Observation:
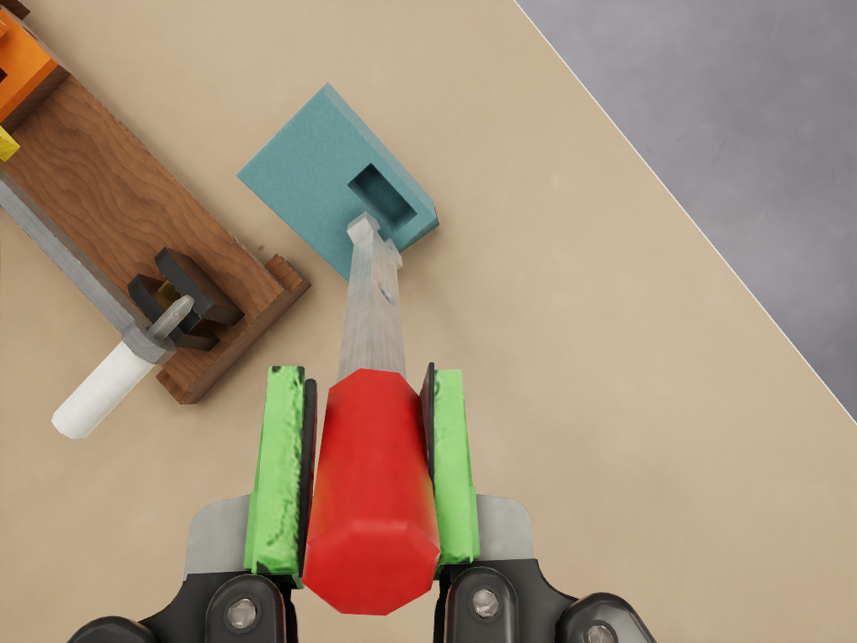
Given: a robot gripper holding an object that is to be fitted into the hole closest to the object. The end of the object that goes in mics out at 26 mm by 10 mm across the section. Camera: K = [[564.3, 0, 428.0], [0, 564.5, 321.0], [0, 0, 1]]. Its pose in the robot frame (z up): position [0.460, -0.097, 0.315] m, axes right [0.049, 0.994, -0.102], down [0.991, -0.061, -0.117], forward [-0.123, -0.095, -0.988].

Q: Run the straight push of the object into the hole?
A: No. Swing the object's rear end 4° away from the viewer, pivoting on its leading end. Twist it 6° anticlockwise, as seen from its rear end. Shift the object 2.3 mm to the right and 15.9 mm toward the viewer. Then push it straight in.
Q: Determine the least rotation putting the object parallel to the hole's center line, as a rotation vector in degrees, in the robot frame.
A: [1, 3, -1]
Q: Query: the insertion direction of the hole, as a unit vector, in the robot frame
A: [-0.59, -0.11, -0.80]
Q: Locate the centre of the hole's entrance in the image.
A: [382, 199]
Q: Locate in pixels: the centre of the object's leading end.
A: [375, 236]
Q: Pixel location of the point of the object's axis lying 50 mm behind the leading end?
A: [374, 275]
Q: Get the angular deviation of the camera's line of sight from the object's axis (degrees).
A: 17°
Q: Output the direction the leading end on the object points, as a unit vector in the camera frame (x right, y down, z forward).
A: [-0.08, -0.43, 0.90]
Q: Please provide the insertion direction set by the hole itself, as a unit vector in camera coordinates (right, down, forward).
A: [-0.05, -0.48, 0.87]
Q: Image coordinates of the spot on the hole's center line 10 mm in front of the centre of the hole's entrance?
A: [382, 206]
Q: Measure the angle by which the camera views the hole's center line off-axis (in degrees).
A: 17°
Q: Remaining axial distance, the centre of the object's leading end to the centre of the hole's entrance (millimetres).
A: 3.8 mm
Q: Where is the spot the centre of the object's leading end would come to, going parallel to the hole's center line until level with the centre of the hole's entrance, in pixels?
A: [375, 233]
